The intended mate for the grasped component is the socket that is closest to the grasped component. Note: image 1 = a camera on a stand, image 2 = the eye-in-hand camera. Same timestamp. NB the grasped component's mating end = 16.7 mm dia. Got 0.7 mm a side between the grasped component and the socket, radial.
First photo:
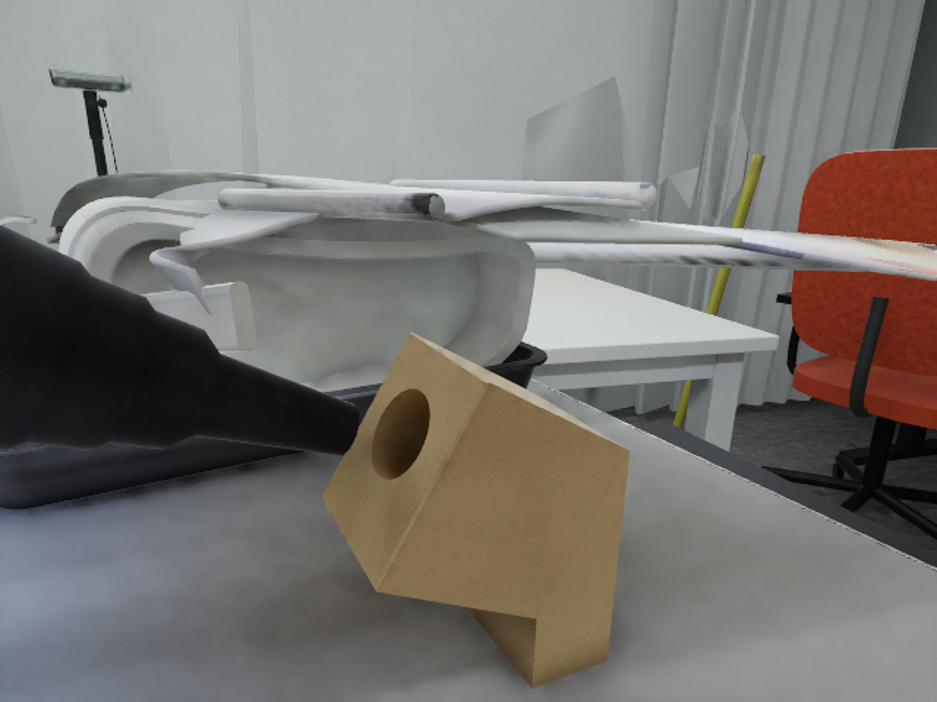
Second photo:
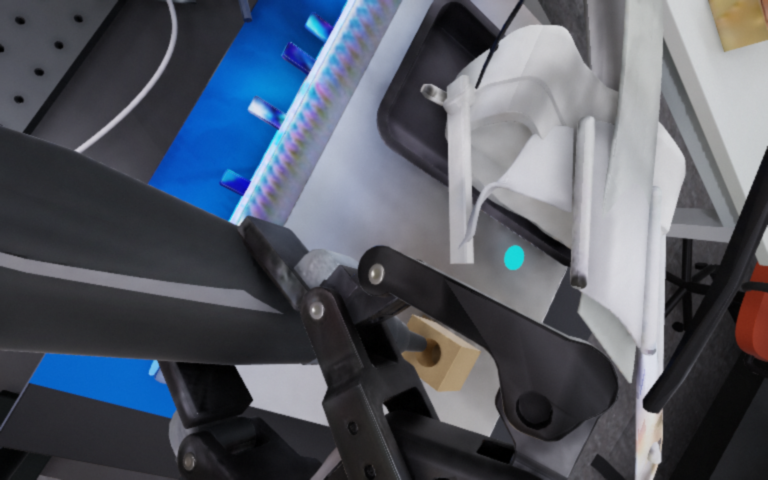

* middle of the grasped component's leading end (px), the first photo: [345, 429]
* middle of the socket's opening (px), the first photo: [399, 433]
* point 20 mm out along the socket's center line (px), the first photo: [308, 399]
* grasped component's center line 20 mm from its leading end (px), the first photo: [241, 403]
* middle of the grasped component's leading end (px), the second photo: [420, 343]
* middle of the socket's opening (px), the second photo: [427, 352]
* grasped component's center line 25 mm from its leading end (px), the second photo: [399, 338]
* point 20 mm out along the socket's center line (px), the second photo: [414, 350]
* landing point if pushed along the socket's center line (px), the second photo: [425, 345]
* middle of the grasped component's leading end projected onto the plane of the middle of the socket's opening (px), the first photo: [383, 442]

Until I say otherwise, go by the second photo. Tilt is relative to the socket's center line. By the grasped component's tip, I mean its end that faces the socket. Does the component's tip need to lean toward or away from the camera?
It needs to lean away from the camera.

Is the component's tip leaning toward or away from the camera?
It's leaning toward the camera.

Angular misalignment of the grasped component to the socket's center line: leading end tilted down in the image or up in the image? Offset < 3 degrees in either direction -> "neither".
neither

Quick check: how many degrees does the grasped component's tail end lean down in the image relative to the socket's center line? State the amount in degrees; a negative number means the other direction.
-1.2

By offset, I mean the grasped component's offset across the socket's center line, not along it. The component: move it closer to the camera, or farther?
Closer

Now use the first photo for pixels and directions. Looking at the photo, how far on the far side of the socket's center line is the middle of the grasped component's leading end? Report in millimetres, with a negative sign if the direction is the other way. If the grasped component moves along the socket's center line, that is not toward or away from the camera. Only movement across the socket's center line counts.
4.1

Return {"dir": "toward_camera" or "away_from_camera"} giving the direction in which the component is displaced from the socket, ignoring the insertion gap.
{"dir": "away_from_camera"}
